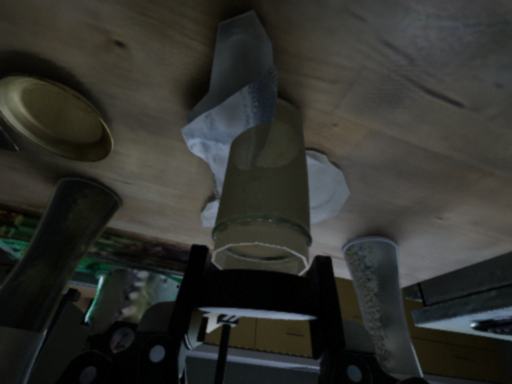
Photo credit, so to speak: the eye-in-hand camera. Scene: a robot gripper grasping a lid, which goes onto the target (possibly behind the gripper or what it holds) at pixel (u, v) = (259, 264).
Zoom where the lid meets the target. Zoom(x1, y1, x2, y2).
zoom(170, 160, 380, 370)
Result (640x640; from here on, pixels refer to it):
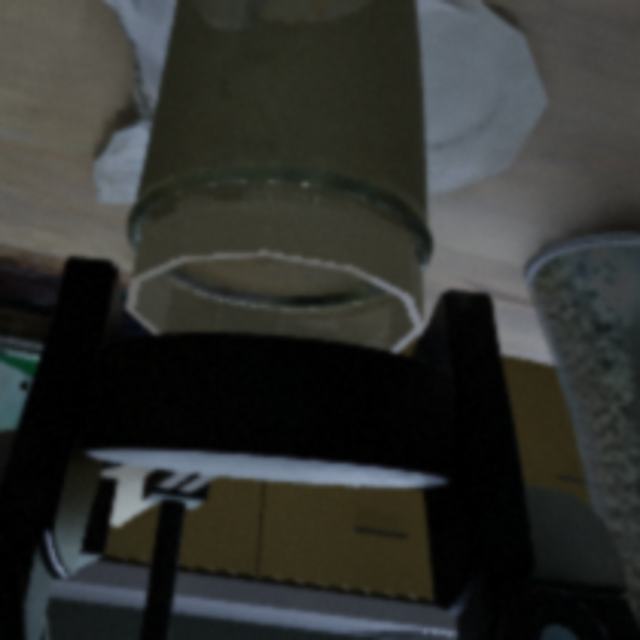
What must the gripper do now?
Tilt the lid's rear end 8 degrees towards the camera, pivoting on its leading end. Then push it straight on.
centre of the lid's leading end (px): (271, 369)
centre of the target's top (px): (272, 318)
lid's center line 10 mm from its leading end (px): (266, 444)
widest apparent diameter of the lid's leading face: 359 px
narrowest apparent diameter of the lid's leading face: 66 px
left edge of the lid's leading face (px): (97, 354)
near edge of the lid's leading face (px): (275, 328)
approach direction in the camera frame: [0.09, -0.79, 0.60]
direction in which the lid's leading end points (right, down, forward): [0.08, -0.87, 0.49]
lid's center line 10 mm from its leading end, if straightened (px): (266, 442)
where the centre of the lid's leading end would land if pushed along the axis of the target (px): (275, 319)
